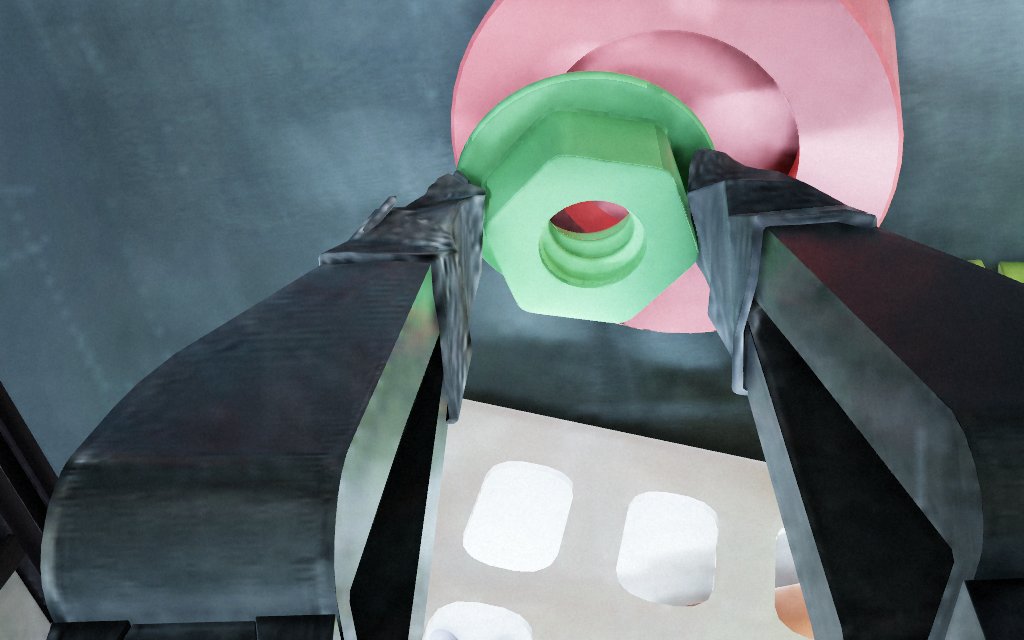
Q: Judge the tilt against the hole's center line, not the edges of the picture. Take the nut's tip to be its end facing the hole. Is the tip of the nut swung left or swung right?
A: It's swung left.

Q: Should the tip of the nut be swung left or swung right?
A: It should be swung right.

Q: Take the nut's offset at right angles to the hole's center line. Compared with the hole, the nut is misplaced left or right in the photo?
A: Left

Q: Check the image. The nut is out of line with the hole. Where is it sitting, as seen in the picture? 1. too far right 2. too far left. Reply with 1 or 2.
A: 2

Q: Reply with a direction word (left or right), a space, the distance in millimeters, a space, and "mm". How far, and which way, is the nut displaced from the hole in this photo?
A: left 9.0 mm
